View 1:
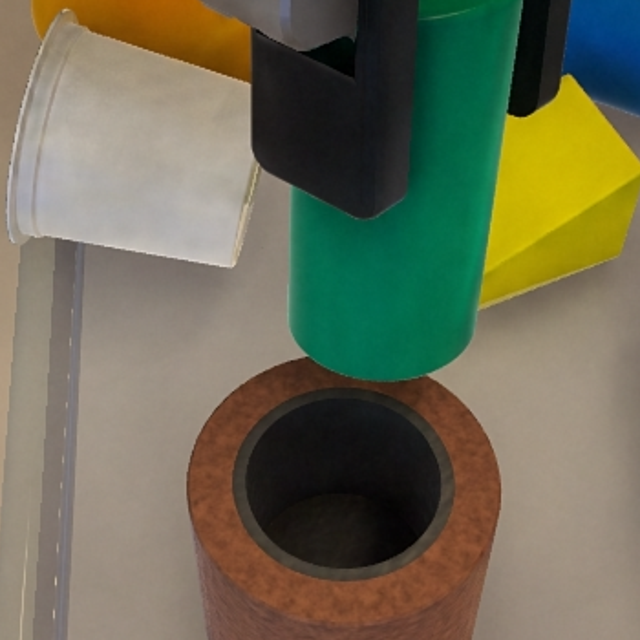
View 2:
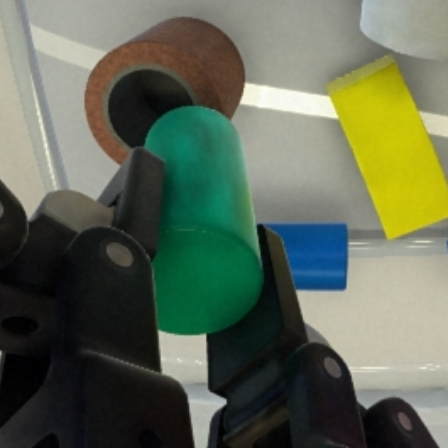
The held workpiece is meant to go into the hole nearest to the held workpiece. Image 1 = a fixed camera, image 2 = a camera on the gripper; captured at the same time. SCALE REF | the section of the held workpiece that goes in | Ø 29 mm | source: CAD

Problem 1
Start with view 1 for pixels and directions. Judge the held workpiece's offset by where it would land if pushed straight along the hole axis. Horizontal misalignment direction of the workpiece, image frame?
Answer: right
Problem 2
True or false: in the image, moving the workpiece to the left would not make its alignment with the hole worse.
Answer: True
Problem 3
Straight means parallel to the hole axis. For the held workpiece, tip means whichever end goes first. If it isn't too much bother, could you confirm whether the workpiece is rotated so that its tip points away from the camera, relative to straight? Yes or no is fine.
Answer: No
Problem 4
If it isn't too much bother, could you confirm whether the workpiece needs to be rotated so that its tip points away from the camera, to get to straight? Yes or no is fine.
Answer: Yes
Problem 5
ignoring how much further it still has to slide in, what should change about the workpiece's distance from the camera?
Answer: make it closer
